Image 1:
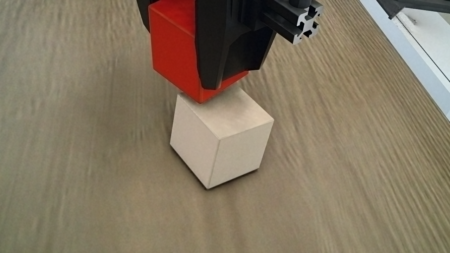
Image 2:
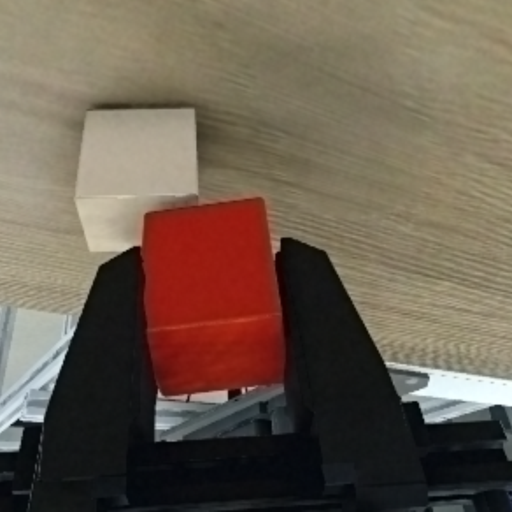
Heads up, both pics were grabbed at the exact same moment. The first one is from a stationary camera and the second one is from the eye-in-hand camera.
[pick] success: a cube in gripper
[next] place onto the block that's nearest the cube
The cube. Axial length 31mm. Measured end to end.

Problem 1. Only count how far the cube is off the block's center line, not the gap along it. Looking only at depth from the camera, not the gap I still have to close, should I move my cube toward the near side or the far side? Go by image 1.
Toward the near side.

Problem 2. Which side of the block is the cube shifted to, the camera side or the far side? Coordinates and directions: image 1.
The far side, 12.8 mm.

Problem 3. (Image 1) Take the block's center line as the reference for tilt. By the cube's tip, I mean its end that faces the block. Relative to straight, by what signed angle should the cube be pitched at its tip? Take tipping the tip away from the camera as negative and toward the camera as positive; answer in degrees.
+8°

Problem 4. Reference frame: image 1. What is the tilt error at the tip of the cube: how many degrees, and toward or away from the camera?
8° away from the camera

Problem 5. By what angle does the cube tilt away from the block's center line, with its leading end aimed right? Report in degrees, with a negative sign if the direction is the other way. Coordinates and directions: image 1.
7

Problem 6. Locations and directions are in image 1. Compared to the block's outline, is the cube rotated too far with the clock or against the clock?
against

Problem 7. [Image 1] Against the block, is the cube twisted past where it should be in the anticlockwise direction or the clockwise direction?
anticlockwise

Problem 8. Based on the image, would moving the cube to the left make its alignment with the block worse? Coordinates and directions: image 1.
Yes

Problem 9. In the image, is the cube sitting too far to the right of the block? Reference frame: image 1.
No
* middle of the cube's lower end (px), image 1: x=200, y=71
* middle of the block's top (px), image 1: x=225, y=106
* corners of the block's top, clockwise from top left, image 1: x=176, y=92, x=231, y=78, x=275, y=119, x=219, y=139
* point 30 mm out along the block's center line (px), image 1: x=242, y=42
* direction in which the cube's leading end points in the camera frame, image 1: [-0.05, 0.68, 0.73]
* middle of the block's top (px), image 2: x=140, y=226
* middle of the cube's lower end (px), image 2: x=211, y=240
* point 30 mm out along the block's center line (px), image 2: x=135, y=347
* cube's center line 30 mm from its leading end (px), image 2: x=217, y=357
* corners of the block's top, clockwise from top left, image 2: x=72, y=198, x=199, y=195, x=198, y=249, x=89, y=253
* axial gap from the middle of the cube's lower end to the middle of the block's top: 5.3 mm
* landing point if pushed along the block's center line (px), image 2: x=210, y=221
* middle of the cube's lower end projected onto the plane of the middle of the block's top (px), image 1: x=198, y=81
